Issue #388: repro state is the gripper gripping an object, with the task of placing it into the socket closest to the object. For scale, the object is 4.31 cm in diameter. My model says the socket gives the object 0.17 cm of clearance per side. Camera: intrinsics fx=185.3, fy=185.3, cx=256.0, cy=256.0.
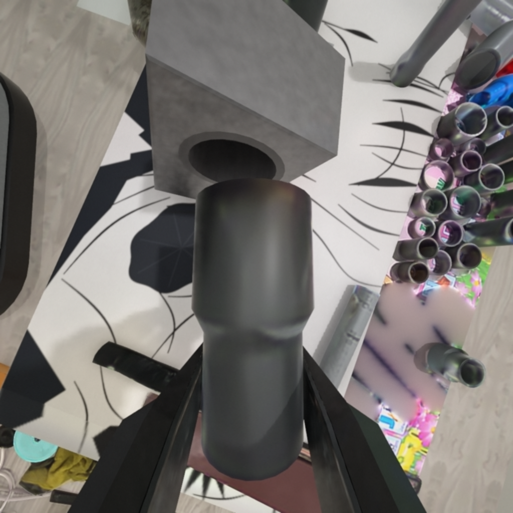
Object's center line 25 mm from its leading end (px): [253, 271]
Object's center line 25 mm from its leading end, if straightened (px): [247, 271]
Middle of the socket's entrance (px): [233, 168]
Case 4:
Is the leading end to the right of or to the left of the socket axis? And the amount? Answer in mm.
11 mm right
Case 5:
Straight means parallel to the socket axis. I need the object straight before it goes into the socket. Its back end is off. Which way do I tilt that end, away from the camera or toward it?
Away from the camera.
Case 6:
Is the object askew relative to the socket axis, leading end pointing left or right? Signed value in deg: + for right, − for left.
-5
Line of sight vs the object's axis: 69 deg
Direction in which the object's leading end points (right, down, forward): [0.00, -0.99, 0.11]
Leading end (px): [253, 207]
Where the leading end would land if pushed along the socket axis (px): [261, 136]
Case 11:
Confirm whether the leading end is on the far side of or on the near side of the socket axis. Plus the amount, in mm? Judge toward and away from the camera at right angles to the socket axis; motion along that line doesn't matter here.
29 mm to the near side
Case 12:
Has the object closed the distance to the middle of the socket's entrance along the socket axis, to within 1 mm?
No
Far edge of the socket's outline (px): [233, 186]
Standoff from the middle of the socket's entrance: 29 mm
